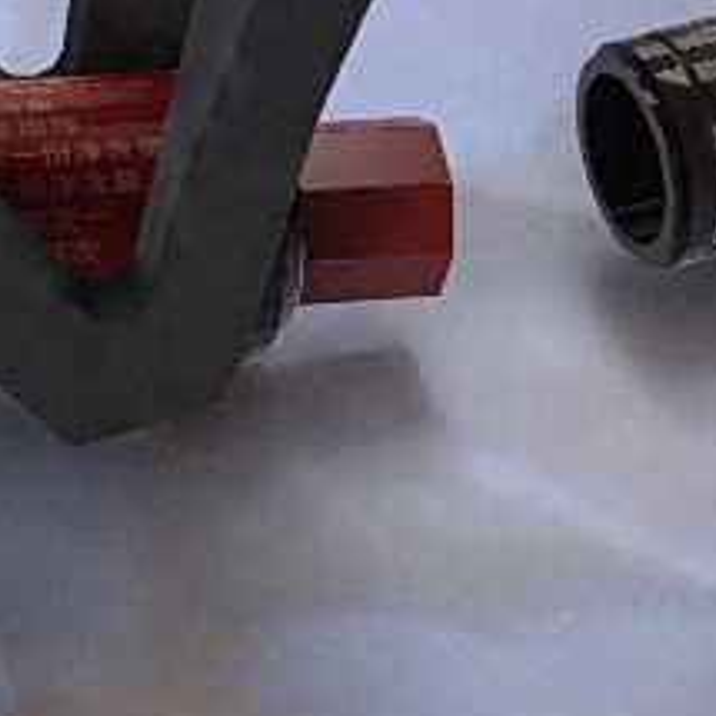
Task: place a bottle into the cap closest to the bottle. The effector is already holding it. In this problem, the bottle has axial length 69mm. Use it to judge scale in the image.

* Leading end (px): (428, 205)
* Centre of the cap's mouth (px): (624, 159)
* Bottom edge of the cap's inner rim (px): (647, 245)
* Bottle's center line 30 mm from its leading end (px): (77, 230)
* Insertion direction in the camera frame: [0.93, -0.23, 0.30]
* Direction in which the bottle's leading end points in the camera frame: [0.97, -0.06, 0.24]
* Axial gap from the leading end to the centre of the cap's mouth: 18.2 mm
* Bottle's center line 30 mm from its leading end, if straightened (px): (92, 292)

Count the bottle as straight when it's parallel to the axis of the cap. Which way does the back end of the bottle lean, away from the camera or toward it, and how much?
Away from the camera, 3 degrees.

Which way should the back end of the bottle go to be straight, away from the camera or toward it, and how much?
Toward the camera, 3 degrees.

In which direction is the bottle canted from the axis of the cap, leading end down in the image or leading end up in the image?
Down
